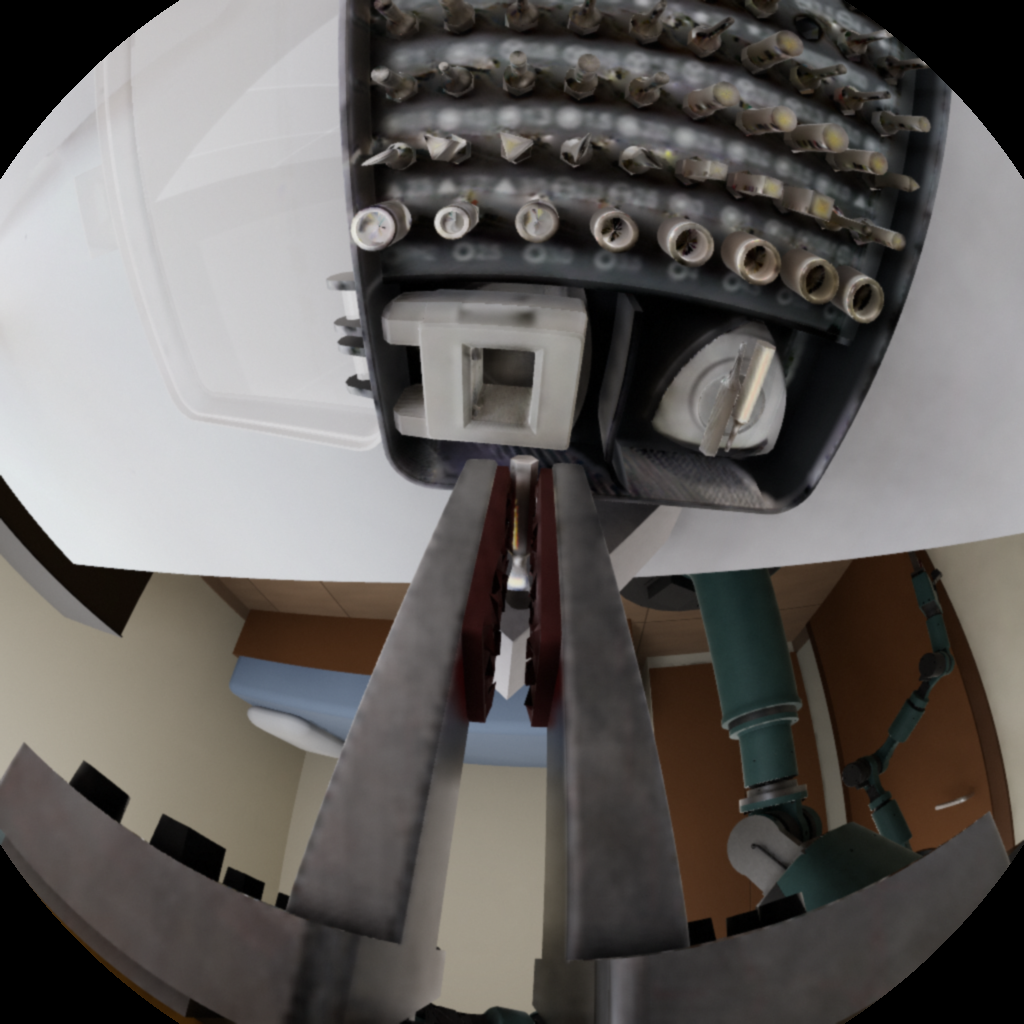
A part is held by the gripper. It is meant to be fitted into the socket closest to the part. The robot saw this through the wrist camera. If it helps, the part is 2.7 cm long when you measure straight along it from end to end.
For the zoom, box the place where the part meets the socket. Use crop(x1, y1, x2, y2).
crop(440, 440, 640, 640)
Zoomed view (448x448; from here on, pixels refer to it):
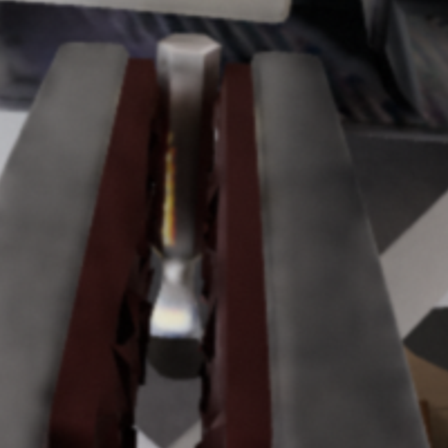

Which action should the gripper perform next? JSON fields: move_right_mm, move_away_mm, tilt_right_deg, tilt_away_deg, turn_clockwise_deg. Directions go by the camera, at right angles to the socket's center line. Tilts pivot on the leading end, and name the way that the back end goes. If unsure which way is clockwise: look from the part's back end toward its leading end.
{"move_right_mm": 0.6, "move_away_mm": 0.4, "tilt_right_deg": 2, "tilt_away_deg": -18, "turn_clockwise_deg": 0}
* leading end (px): [175, 335]
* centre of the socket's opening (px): [180, 350]
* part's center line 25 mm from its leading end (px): [188, 71]
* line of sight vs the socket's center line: 32 degrees
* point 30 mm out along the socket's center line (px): [204, 110]
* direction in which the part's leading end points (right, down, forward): [-0.03, 0.88, 0.48]
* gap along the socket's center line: 3.1 mm
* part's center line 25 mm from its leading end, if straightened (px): [193, 133]
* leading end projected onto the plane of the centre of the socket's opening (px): [173, 353]
